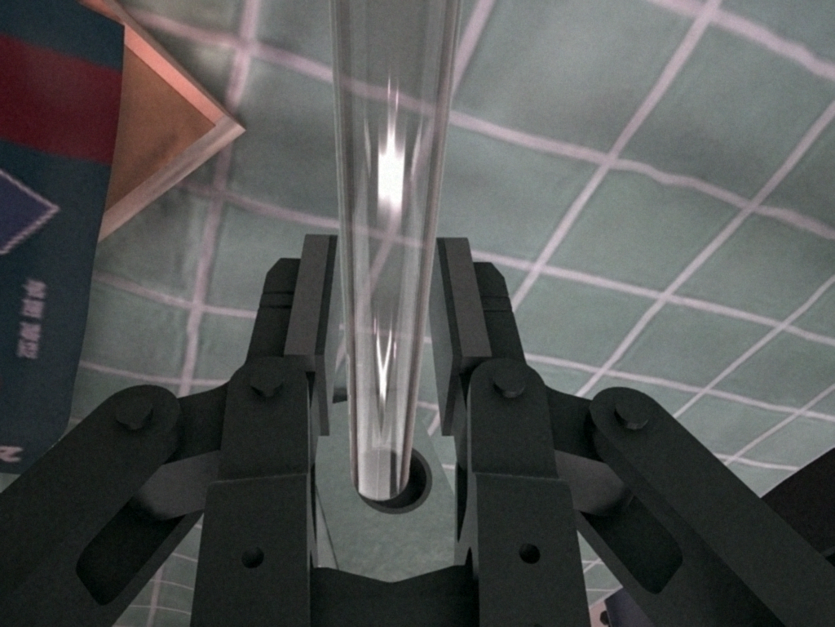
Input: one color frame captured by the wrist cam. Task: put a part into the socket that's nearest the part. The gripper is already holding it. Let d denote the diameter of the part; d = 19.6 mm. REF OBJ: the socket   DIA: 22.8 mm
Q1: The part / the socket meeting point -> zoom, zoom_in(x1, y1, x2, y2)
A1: zoom_in(260, 310, 490, 540)
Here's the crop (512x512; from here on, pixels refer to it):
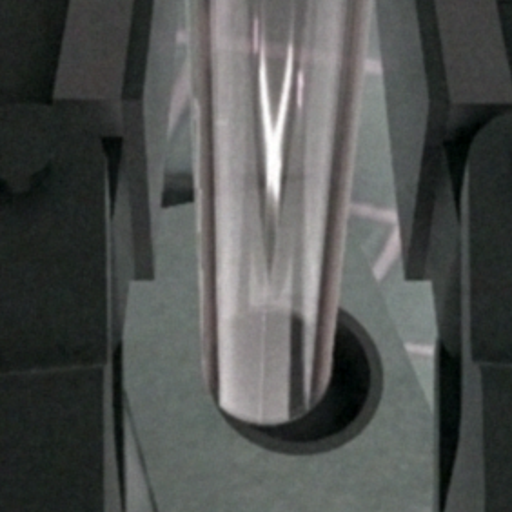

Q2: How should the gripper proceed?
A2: Swing the part's back end 5 degrees to the right and 5 degrees further from the camera, pivoting on its leading end. Shift the part 4.5 mm to the right and 1.6 mm further from the camera. Then slide it straight in.

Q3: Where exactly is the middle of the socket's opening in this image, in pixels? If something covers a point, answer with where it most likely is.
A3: [296, 371]

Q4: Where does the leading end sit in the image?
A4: [266, 364]

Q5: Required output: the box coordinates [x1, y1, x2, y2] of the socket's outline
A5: [220, 305, 370, 442]

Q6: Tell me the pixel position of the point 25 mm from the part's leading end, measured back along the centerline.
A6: [269, 281]

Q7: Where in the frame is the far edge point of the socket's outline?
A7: [310, 307]

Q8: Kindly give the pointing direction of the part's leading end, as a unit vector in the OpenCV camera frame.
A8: [-0.06, 0.64, 0.76]

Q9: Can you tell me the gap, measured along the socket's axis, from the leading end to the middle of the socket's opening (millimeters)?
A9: 2.7

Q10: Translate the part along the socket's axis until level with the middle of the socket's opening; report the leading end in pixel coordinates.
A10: [264, 373]

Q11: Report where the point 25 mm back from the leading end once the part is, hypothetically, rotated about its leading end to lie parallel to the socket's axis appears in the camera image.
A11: [287, 270]
